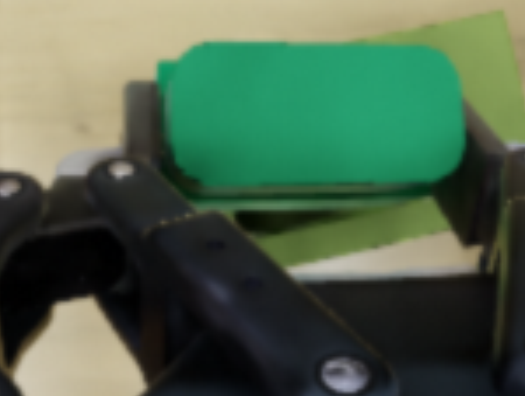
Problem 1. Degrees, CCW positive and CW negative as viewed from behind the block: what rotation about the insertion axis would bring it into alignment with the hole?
11°
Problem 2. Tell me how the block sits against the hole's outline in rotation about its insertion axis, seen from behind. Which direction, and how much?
Clockwise, 11 degrees
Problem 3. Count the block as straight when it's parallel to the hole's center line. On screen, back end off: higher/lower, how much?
Higher, 6°
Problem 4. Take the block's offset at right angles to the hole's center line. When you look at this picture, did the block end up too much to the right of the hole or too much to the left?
left
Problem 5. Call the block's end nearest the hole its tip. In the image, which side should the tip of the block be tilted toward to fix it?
Right
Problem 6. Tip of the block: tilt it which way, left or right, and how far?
7° to the right
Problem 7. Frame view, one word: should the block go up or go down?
down
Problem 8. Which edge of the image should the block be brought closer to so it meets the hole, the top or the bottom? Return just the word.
bottom
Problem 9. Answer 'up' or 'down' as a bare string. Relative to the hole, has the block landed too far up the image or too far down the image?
up
